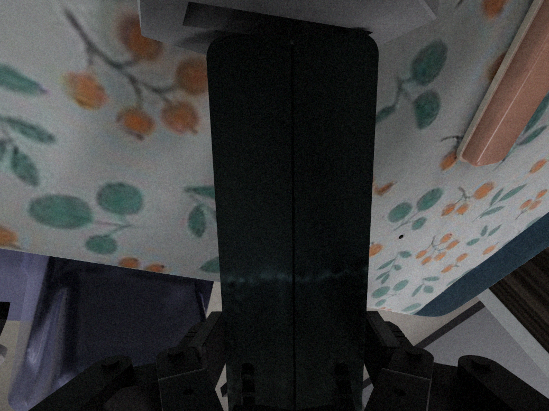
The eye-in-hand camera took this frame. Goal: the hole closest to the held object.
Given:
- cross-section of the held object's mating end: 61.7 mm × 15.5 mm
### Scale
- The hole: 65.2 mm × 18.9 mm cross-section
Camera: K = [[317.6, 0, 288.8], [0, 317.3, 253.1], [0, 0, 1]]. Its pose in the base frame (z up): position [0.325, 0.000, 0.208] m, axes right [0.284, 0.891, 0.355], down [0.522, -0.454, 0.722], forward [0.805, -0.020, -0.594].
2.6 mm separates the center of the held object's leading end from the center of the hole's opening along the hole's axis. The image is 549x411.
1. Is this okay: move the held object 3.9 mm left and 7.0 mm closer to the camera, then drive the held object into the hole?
No. Tilt the held object's back end 4° farther from the camera, pivoting on its leading end. Turn it 25° clockwise, as seen from its back end. Then make that move, and push it straight in.

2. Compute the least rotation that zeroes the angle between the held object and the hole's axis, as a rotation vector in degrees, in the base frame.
[1, 4, 1]

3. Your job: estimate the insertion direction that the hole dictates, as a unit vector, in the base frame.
[-0.74, 0.43, -0.52]
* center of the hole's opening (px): (281, 28)
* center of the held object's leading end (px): (292, 43)
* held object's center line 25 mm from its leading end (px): (292, 114)
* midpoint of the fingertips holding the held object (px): (294, 331)
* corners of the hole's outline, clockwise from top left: (188, 1), (373, 32), (345, 47), (182, 25)
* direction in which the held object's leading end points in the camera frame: [-0.01, -0.97, -0.23]
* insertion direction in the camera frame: [-0.01, -0.96, -0.29]
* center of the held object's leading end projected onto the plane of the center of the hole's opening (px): (292, 35)
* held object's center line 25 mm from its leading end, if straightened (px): (292, 115)
